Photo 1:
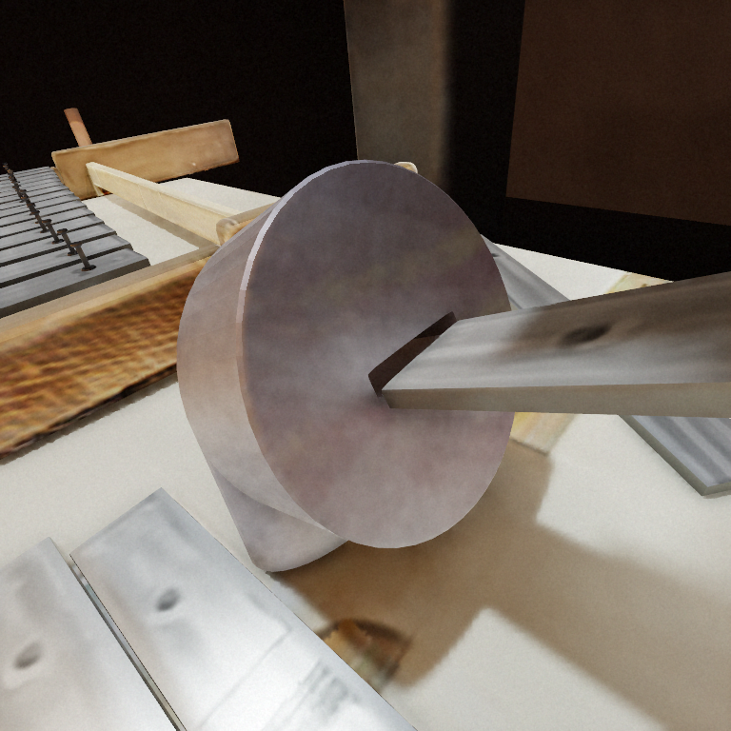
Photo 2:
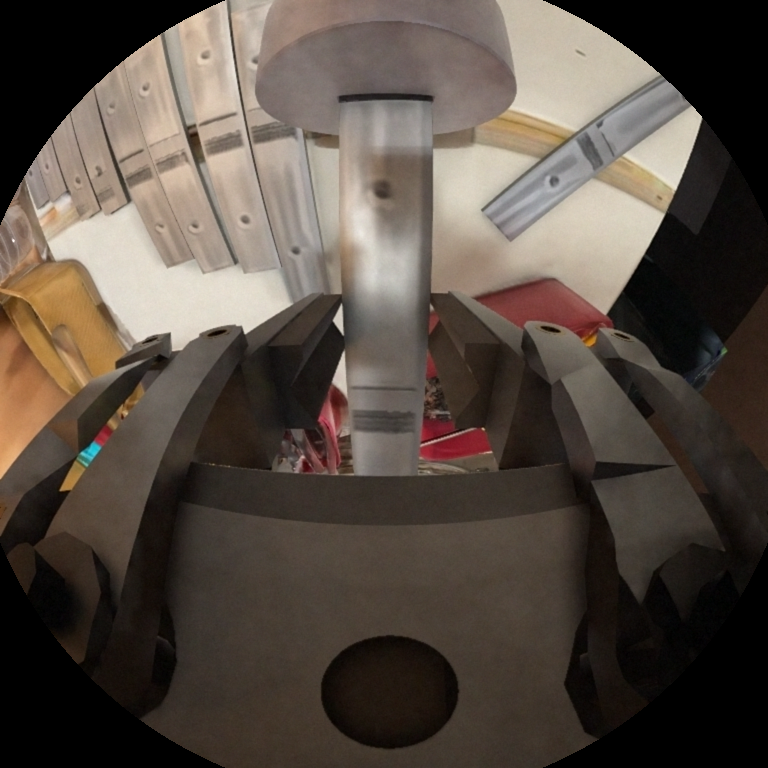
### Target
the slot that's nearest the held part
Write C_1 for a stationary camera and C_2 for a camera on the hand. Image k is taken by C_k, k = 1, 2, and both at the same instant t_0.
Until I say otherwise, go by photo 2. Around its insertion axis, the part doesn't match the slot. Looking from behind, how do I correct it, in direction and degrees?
Clockwise by 3°

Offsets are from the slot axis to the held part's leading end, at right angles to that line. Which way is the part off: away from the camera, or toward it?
away

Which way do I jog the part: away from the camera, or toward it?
toward
